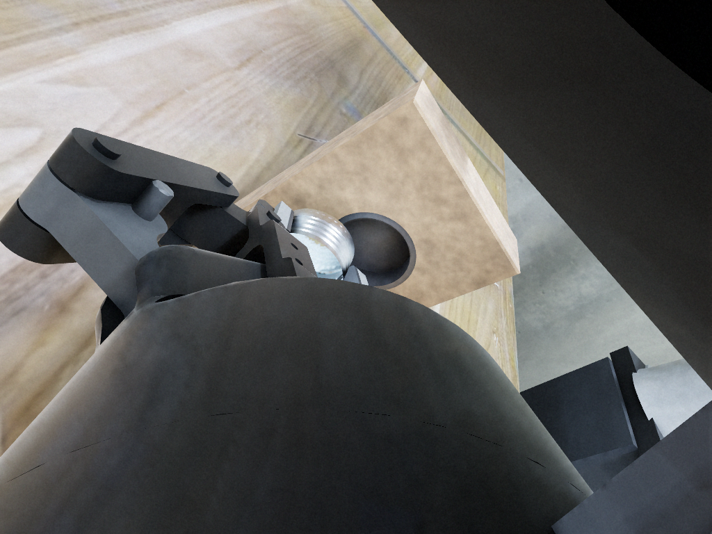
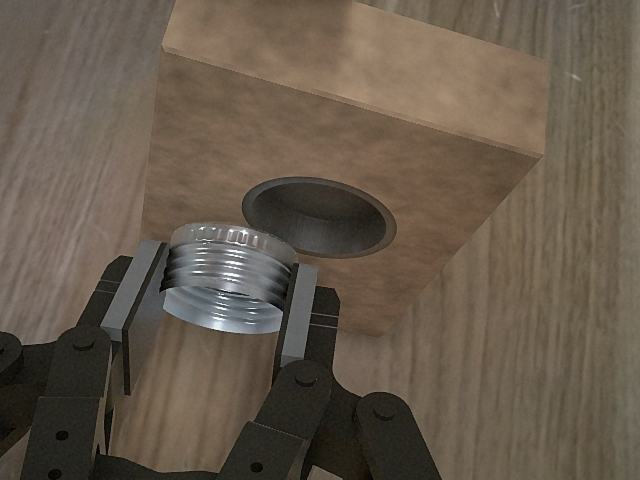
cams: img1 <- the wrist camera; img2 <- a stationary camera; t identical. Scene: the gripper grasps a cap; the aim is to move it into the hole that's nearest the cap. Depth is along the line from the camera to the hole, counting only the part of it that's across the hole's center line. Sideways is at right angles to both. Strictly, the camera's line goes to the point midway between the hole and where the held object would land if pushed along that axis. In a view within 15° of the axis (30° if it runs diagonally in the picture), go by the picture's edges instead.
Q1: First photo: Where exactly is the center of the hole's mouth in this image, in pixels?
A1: (369, 253)
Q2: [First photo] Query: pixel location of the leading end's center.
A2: (316, 242)
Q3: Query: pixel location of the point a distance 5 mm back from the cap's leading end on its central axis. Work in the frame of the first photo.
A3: (312, 248)
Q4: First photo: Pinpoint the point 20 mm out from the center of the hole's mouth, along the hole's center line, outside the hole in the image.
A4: (359, 280)
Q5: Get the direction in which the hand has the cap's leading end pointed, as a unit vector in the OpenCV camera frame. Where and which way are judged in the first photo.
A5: [0.26, -0.63, 0.73]
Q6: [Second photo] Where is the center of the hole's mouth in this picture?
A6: (318, 220)
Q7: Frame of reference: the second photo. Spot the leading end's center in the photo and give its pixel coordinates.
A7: (235, 248)
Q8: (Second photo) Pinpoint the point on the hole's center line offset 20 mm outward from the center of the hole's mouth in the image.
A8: (306, 287)
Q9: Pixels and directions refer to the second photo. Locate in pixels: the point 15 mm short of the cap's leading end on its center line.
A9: (225, 299)
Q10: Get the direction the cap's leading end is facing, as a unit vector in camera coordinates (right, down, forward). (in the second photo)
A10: [0.14, -0.90, 0.40]
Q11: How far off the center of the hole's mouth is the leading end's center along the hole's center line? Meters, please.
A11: 0.007 m
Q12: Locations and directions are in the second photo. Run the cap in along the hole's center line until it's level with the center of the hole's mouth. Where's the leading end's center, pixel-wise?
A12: (241, 225)
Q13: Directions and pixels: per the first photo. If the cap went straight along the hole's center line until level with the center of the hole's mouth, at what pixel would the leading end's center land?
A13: (320, 233)
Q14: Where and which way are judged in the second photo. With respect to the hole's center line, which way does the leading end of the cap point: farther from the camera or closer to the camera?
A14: Closer
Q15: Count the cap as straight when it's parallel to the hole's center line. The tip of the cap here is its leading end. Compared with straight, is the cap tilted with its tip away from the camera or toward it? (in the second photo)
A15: It's tilted with its tip toward the camera.
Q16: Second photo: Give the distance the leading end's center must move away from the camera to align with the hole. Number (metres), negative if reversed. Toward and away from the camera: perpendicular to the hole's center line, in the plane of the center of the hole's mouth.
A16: -0.012
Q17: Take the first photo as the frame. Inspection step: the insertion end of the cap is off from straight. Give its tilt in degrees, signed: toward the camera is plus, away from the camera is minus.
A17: 4.9°
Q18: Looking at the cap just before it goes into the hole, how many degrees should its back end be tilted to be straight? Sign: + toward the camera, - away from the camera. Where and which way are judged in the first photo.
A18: +4.9°
